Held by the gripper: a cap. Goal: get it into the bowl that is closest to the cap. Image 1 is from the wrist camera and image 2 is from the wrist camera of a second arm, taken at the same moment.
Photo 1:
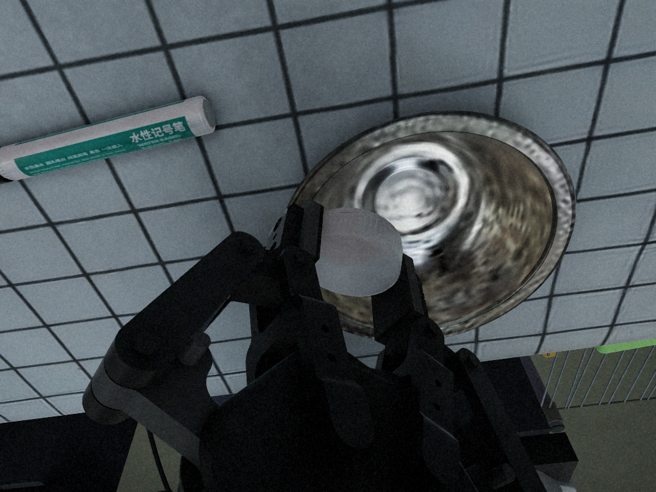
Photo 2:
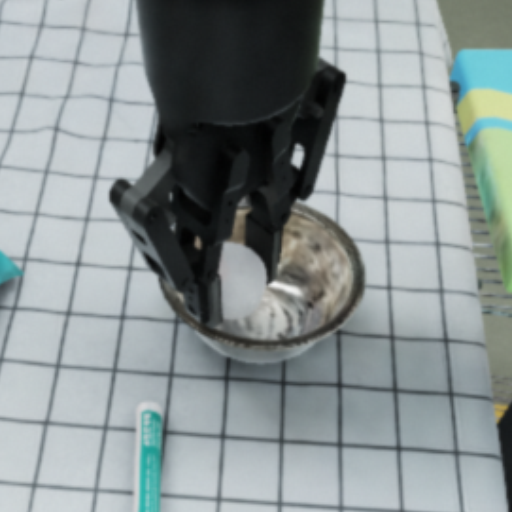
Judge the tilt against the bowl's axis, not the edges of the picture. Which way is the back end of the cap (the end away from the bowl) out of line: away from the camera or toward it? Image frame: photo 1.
Away from the camera
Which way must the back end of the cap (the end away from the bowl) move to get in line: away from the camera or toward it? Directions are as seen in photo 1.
Toward it
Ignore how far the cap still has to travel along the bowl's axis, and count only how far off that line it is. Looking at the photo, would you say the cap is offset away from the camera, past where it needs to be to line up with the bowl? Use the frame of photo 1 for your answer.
No
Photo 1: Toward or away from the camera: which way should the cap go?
Away from the camera
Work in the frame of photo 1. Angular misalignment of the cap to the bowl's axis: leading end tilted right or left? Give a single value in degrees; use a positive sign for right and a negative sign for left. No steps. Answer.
+15
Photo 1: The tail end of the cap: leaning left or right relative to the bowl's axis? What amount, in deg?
15° left
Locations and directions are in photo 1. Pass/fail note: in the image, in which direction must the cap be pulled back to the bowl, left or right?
Right
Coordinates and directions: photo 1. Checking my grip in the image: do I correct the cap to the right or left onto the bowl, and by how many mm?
Right, 28 mm
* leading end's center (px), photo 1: [353, 241]
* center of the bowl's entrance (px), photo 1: [422, 252]
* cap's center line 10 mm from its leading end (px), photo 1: [350, 259]
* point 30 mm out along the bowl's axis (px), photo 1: [436, 299]
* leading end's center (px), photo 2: [229, 288]
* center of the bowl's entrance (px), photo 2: [262, 269]
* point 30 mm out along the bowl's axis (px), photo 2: [267, 225]
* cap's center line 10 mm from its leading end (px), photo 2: [232, 278]
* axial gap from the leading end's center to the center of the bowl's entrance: 10 mm
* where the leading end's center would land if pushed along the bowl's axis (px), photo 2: [228, 302]
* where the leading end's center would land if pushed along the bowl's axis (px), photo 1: [352, 227]
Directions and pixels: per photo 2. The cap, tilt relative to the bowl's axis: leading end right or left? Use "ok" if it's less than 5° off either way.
left
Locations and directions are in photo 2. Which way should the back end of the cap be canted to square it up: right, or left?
It should be canted left.
